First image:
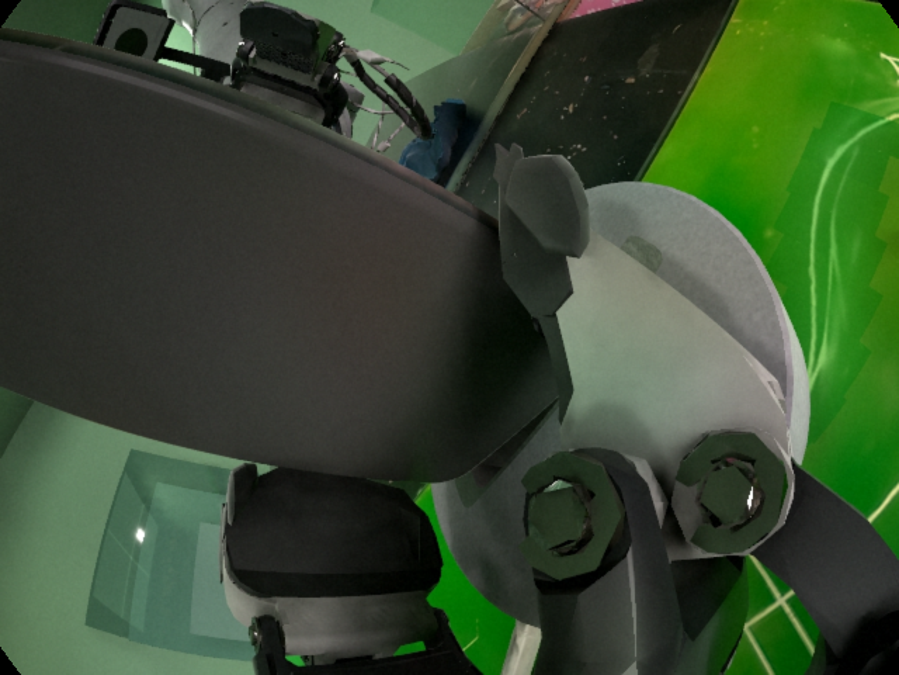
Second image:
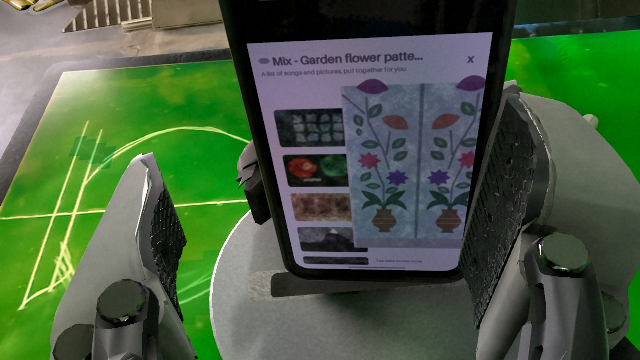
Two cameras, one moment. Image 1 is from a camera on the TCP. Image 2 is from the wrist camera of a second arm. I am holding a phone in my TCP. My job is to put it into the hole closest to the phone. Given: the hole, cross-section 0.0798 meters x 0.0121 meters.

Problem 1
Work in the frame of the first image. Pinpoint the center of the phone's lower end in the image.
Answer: (528, 406)
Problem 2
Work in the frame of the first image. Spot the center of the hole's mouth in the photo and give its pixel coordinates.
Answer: (544, 390)
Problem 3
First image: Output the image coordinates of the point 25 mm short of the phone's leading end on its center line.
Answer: (461, 391)
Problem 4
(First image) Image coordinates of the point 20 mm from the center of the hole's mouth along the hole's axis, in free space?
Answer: (490, 374)
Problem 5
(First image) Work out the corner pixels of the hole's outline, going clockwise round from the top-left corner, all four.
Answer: (614, 264), (643, 283), (479, 492), (468, 464)
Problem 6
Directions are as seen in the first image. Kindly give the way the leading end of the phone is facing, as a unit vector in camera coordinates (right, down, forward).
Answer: [0.79, 0.27, 0.56]
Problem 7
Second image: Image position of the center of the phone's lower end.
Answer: (375, 273)
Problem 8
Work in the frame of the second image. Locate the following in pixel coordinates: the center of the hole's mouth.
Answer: (360, 278)
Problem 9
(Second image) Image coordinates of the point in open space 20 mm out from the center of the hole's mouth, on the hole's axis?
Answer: (361, 252)
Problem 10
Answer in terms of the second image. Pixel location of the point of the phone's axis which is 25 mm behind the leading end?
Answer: (374, 236)
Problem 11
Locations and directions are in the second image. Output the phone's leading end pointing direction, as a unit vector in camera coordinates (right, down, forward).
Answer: [0.10, 0.72, 0.68]
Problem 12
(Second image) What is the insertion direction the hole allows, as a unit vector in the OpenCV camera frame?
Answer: [0.05, 0.66, 0.75]
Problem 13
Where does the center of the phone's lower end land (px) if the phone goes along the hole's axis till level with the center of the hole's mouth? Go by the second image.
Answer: (375, 276)
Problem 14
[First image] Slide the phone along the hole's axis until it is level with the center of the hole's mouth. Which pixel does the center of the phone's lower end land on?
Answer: (532, 408)
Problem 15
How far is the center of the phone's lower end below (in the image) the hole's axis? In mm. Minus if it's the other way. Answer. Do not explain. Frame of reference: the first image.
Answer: +5.7
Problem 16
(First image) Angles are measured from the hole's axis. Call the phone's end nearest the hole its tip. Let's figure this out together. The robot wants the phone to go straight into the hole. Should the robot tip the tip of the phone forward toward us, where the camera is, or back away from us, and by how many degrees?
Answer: Forward toward us, 6 degrees.
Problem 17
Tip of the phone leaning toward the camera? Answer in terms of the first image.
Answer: No
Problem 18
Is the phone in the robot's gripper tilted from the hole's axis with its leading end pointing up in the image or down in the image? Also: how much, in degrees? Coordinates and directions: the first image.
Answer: 1° up
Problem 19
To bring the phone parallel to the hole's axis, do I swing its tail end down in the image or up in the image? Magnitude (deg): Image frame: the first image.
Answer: 1° up
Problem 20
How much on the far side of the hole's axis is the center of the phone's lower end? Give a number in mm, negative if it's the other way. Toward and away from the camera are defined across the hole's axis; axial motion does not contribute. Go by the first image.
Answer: +3.1
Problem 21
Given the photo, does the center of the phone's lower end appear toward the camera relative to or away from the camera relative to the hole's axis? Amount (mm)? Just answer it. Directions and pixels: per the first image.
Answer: 3.1 mm away
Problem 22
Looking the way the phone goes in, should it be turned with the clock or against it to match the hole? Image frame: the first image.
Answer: Against it
